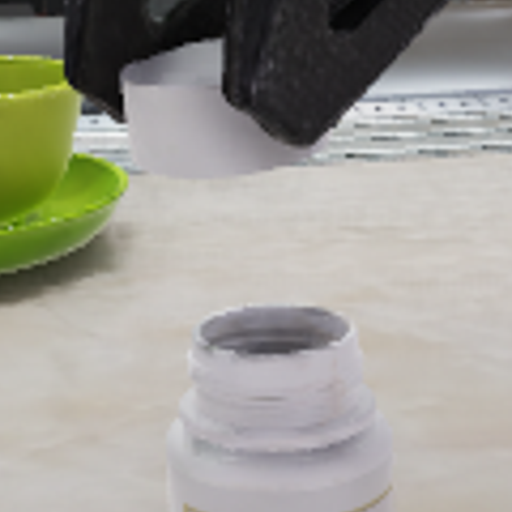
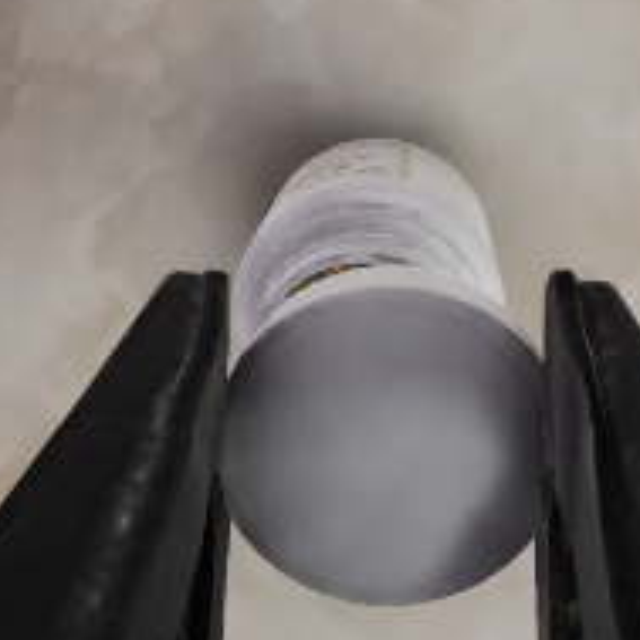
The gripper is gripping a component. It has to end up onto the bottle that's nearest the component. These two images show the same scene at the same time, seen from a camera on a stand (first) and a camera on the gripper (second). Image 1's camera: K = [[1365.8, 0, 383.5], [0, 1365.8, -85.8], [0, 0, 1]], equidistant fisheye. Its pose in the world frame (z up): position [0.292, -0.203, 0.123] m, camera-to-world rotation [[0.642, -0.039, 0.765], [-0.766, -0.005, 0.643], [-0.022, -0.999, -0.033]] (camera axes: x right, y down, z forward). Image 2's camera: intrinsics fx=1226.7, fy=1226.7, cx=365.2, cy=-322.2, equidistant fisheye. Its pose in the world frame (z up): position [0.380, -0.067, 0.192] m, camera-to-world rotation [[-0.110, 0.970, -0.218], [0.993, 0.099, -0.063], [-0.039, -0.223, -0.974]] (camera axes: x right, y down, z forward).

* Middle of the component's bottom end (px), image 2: [390, 416]
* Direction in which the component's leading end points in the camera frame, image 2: [0.03, 0.34, 0.94]
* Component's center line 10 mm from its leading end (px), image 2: [389, 445]
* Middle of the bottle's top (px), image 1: [274, 328]
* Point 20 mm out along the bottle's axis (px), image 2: [352, 418]
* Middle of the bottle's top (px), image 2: [361, 354]
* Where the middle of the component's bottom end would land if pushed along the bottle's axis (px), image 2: [395, 328]
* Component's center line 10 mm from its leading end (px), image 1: [223, 78]
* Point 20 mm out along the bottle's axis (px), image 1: [268, 196]
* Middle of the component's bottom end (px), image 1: [232, 146]
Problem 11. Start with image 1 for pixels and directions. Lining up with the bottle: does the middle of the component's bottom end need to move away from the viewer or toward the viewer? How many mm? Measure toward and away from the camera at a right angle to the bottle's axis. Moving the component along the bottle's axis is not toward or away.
0.1 mm away
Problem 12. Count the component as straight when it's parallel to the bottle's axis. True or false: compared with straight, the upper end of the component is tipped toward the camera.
True
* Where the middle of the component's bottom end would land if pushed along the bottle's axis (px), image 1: [240, 329]
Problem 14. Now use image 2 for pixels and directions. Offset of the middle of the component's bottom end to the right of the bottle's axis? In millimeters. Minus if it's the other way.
+3.5
